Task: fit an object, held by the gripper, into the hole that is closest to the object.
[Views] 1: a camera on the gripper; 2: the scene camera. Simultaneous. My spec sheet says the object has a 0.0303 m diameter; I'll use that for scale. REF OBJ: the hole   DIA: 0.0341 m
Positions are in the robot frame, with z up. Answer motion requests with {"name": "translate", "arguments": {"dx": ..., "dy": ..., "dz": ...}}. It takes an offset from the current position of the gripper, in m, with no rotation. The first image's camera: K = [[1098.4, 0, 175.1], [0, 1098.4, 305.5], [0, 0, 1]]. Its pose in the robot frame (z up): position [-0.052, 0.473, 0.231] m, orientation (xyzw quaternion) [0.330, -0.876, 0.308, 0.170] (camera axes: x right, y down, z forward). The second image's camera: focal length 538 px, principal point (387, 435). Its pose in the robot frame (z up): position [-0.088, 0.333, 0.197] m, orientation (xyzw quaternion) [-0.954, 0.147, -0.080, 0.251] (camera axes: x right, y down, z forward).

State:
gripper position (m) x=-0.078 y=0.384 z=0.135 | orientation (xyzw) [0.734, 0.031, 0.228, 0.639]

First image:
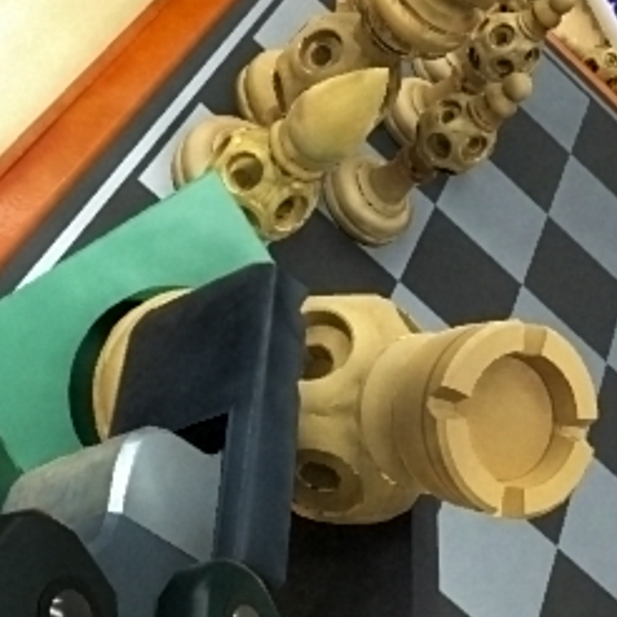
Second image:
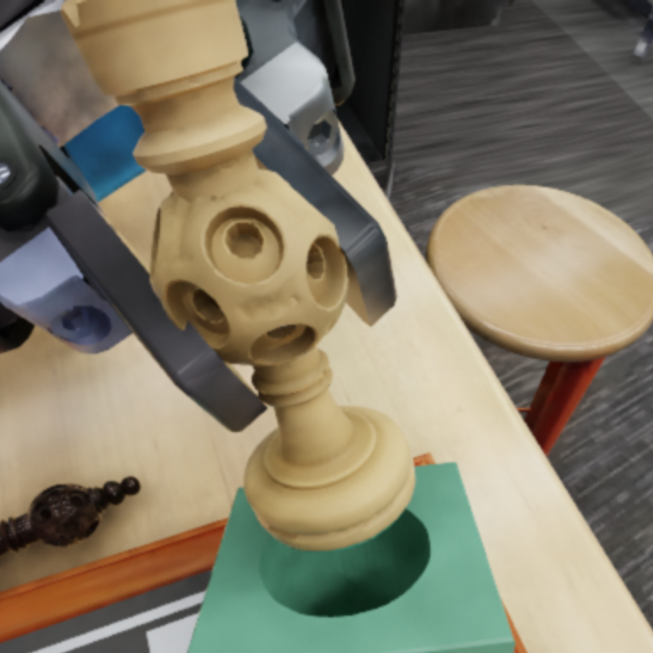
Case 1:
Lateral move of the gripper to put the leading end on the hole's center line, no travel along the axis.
{"name": "translate", "arguments": {"dx": -0.001, "dy": 0.000, "dz": 0.000}}
